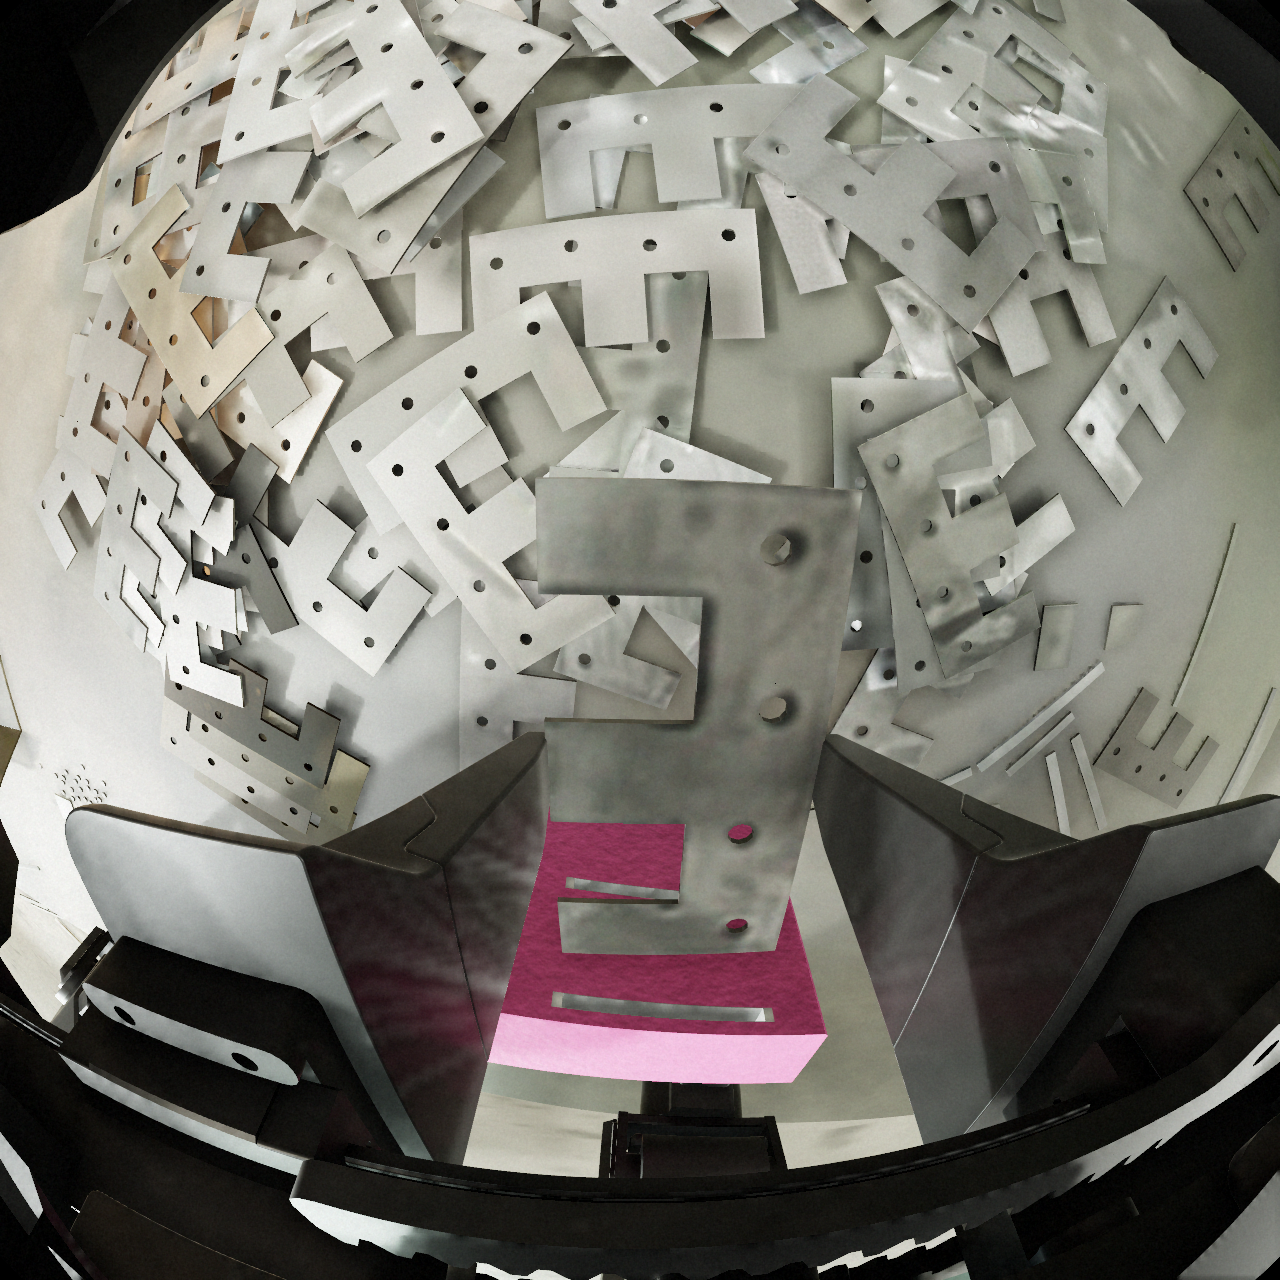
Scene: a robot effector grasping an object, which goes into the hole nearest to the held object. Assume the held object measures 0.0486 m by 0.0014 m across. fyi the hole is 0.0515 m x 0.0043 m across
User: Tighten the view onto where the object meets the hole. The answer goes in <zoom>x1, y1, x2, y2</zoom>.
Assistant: <zoom>240, 500, 970, 1230</zoom>
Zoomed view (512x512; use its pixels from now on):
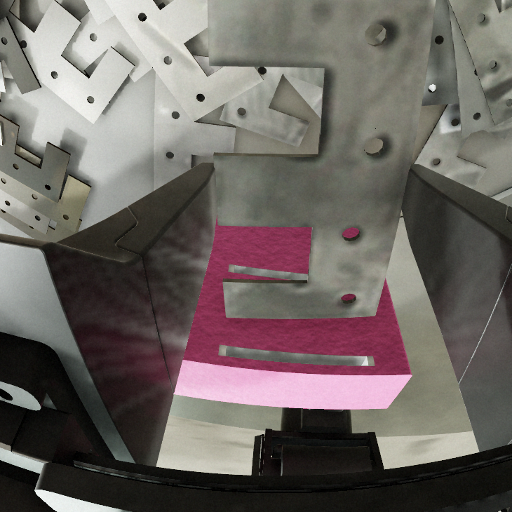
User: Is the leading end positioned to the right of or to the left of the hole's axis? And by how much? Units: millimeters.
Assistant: 4 mm left
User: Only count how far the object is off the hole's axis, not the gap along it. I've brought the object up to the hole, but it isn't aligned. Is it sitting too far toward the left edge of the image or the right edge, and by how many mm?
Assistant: The left edge, 4 mm
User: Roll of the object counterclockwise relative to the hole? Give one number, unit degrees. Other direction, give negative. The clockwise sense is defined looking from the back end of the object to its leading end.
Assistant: 0.1
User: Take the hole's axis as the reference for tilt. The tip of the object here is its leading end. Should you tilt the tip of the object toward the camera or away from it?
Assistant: toward
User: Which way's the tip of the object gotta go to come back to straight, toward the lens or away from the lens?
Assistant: Toward
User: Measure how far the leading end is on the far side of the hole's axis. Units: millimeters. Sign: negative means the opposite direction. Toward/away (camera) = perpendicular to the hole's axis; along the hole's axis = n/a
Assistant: 1
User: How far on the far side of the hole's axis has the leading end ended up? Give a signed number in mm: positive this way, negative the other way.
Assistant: 1
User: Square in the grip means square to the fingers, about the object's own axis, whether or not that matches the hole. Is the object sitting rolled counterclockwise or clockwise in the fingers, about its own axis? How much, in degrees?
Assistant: 0.1° counterclockwise
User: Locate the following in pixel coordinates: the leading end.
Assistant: (301, 317)
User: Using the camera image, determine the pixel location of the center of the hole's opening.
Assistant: (298, 358)
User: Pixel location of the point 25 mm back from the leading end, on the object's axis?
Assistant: (306, 264)
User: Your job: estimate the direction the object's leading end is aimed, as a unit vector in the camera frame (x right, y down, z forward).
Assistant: [-0.02, 0.92, 0.39]
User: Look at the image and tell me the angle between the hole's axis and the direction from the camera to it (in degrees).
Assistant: 35.4
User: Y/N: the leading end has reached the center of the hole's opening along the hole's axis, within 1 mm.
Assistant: No
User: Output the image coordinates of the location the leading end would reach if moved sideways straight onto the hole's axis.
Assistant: (312, 323)
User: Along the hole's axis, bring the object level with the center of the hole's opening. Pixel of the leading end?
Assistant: (288, 352)
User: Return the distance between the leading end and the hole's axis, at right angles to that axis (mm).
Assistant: 4
